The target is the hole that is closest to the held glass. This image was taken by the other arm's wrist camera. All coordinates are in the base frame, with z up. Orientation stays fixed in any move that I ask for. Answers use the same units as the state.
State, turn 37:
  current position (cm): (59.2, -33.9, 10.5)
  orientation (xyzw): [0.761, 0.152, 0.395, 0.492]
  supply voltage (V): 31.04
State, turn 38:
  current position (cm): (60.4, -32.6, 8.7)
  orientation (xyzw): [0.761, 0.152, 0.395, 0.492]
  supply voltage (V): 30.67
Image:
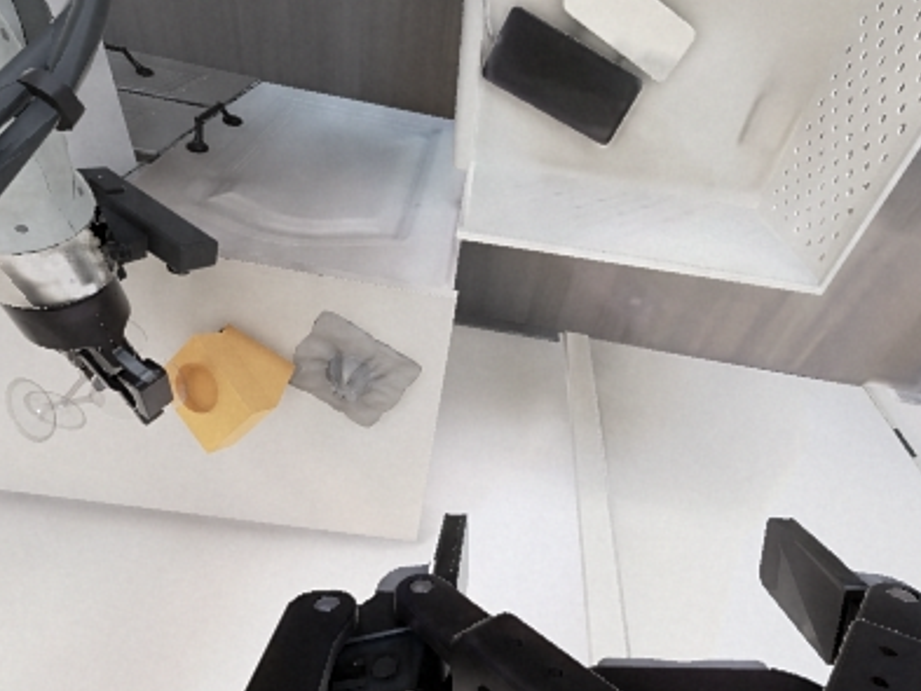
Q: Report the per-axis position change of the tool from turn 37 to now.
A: (1.2, 1.3, -1.8)
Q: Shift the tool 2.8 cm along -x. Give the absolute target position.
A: (57.6, -32.6, 8.7)
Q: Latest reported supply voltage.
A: 30.67 V
